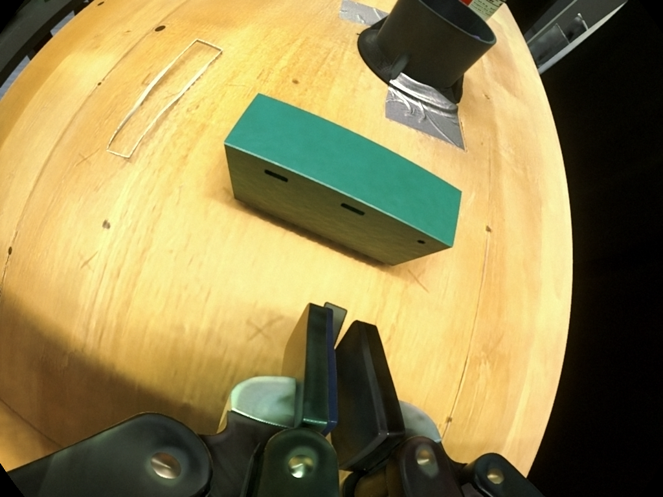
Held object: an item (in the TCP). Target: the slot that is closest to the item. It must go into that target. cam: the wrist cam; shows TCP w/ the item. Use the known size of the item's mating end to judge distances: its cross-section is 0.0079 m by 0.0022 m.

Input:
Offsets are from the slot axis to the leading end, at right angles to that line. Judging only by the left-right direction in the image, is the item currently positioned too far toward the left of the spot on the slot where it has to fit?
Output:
No
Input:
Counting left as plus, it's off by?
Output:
-5.7 mm
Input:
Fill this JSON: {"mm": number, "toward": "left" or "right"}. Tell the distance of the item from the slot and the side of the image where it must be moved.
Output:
{"mm": 5.7, "toward": "left"}
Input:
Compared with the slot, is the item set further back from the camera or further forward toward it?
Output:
Further forward
